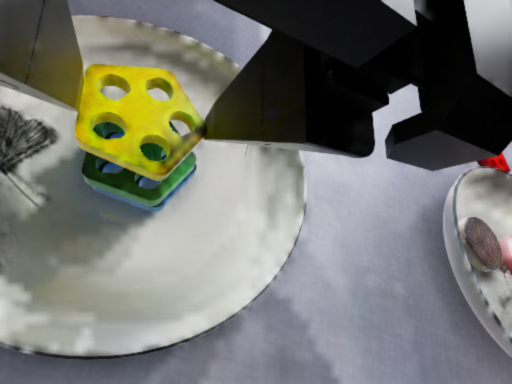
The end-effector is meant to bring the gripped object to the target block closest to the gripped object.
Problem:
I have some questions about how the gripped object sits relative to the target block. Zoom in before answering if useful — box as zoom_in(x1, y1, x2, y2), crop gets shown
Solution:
zoom_in(40, 60, 230, 250)
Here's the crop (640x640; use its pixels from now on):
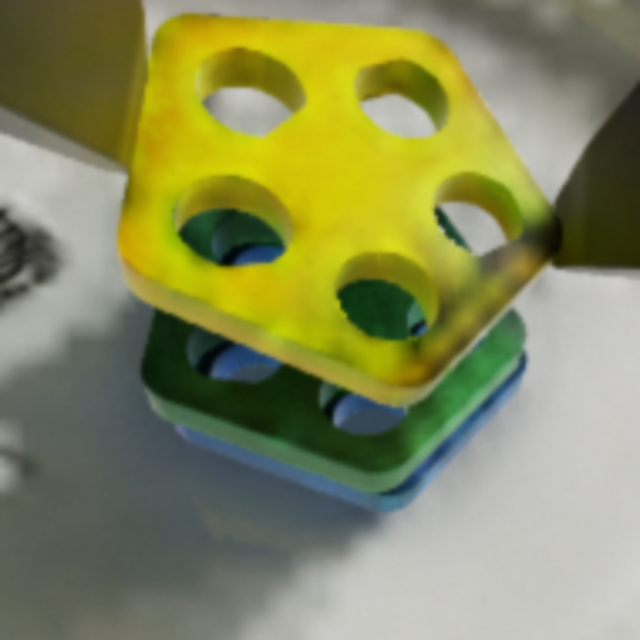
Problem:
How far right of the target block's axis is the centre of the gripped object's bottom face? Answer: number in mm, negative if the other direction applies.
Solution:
0.6
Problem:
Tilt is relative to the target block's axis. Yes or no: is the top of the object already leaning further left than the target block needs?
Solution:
no
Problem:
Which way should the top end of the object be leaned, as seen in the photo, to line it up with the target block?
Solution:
Left
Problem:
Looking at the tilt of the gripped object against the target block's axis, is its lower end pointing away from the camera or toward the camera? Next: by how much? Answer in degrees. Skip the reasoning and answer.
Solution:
away, 7.5°
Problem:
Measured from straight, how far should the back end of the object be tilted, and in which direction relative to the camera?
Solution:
7.5°, away from the camera
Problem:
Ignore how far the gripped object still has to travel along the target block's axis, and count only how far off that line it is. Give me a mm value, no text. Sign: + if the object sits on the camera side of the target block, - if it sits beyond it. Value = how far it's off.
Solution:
-3.3
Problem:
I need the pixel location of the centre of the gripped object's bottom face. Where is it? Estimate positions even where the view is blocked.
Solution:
(346, 213)
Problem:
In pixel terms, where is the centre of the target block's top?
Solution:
(341, 307)
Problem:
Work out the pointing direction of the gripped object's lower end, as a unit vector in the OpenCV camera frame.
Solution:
[-0.49, 0.29, 0.82]
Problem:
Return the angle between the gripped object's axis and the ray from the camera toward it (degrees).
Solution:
30.9°
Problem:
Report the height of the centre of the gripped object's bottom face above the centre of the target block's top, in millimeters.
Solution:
18.3 mm
